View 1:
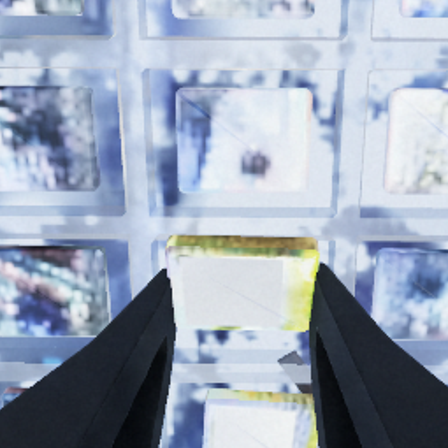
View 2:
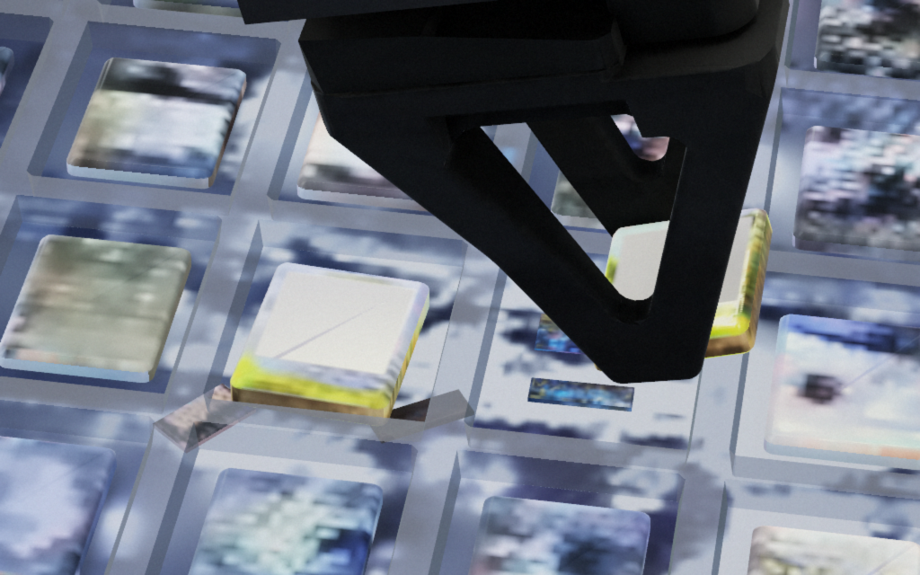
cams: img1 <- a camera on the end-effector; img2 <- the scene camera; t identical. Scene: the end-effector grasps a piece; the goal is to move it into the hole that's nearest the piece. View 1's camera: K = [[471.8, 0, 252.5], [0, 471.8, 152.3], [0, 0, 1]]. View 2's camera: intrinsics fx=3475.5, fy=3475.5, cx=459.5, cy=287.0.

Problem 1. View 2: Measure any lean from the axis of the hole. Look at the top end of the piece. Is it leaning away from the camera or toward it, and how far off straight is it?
Away from the camera, 2 degrees
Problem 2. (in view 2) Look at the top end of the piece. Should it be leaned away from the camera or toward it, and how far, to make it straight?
Toward the camera, 2 degrees
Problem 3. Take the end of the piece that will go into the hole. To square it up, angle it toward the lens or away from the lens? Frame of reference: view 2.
Away from the lens
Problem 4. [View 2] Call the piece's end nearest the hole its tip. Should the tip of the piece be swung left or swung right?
It should be swung left.
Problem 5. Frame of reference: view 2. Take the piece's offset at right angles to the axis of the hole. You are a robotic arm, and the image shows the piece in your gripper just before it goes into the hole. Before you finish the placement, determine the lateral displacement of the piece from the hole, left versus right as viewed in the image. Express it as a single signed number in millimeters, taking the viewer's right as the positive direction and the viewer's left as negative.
+14.6 mm
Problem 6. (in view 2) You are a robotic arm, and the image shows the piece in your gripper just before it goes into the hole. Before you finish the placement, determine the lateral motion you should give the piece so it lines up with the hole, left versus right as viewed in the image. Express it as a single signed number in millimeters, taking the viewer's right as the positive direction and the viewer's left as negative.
-14.6 mm
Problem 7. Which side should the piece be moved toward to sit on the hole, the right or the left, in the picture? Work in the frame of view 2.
left
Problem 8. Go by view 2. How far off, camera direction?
1.5 mm too close to the camera.
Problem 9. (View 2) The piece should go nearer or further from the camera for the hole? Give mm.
Further, 1.5 mm.
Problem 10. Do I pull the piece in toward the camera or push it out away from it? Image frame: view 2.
Push it out away from the camera, 1.5 mm.
